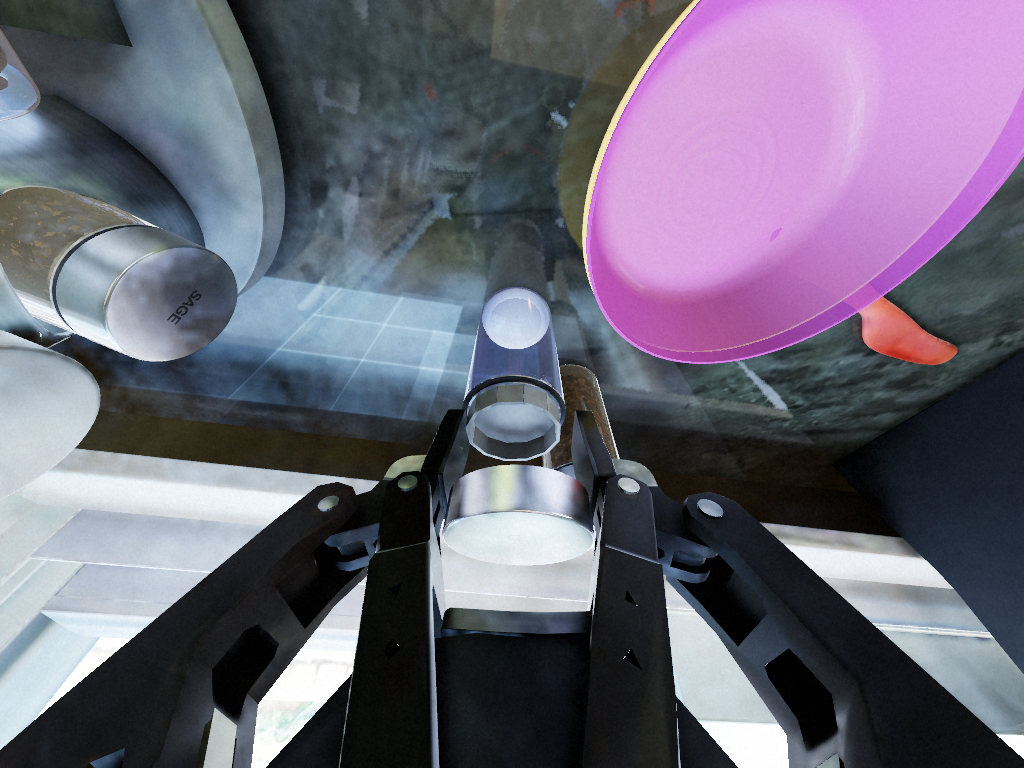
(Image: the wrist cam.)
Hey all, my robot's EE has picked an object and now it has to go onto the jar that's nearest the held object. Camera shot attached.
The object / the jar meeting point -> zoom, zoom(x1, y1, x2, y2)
zoom(390, 330, 650, 590)
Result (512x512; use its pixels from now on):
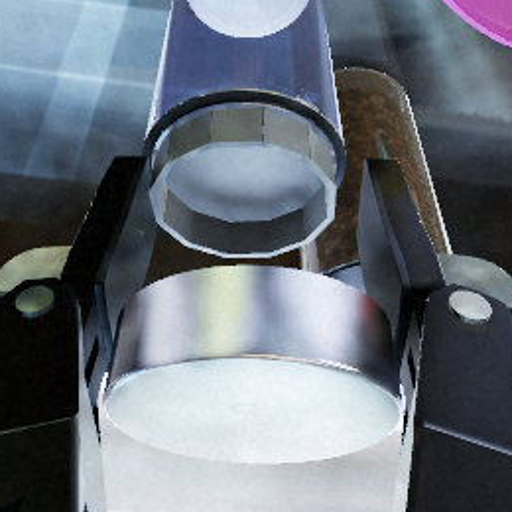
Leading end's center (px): (253, 336)
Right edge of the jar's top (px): (336, 207)
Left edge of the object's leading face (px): (118, 332)
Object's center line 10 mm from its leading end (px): (252, 402)
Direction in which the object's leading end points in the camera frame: [0.03, -0.69, 0.72]
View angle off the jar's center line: 52 deg
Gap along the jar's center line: 28.5 mm
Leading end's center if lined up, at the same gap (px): (239, 344)
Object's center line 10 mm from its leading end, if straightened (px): (252, 401)
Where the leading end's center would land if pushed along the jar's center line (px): (253, 196)

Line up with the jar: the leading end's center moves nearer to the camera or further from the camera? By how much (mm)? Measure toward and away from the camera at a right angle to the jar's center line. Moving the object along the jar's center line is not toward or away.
3.0 mm further

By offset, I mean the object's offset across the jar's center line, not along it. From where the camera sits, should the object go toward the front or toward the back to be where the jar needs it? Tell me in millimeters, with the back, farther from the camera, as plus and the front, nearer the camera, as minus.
+3.0 mm
